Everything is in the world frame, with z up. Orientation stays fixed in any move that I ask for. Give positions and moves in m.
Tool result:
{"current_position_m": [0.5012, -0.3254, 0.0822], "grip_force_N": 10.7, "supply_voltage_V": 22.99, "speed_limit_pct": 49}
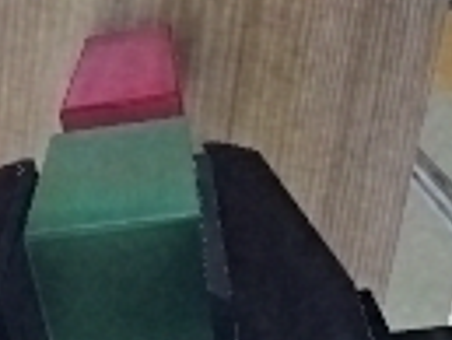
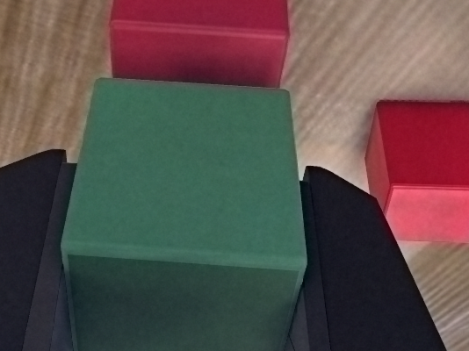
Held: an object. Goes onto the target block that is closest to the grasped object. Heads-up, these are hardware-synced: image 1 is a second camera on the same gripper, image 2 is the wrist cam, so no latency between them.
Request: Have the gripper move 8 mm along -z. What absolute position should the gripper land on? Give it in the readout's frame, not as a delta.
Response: [0.5012, -0.3254, 0.0742]
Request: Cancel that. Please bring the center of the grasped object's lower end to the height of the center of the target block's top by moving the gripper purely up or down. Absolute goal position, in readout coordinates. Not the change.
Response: [0.5012, -0.3254, 0.0711]
